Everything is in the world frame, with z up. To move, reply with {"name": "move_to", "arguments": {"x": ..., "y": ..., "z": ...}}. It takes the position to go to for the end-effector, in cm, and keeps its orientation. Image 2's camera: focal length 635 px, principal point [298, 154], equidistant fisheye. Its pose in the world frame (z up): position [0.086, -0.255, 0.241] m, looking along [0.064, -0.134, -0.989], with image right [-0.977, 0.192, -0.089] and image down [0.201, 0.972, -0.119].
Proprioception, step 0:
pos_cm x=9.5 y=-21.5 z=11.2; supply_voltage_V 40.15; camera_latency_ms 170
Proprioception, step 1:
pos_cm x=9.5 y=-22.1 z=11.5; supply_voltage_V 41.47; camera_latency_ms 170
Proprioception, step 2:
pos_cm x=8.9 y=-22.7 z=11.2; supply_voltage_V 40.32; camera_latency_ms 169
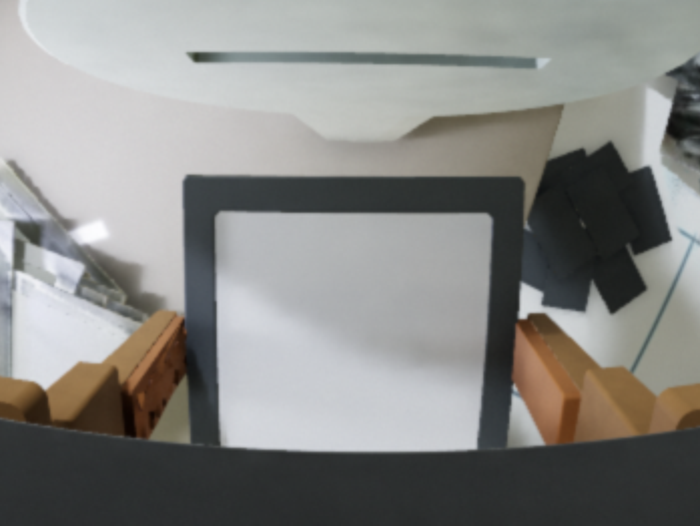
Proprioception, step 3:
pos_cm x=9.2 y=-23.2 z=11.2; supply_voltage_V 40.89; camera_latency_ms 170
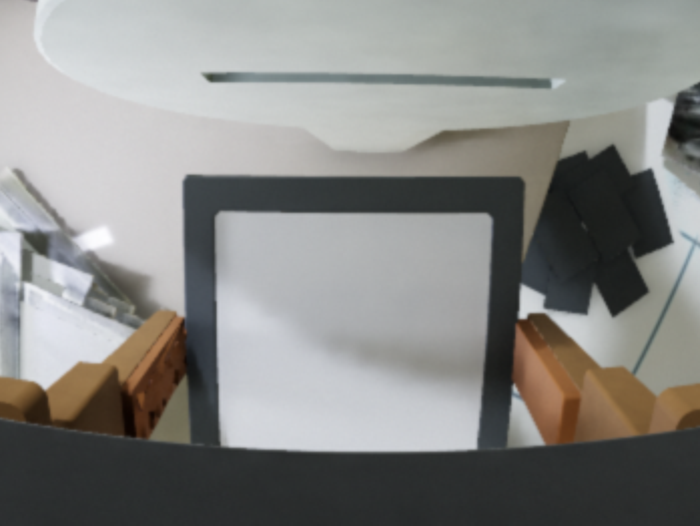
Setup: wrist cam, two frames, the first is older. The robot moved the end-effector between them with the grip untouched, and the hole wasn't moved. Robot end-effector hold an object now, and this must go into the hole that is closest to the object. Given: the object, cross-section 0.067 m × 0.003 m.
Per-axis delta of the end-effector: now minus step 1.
x=-0.3 y=-1.1 z=-0.3
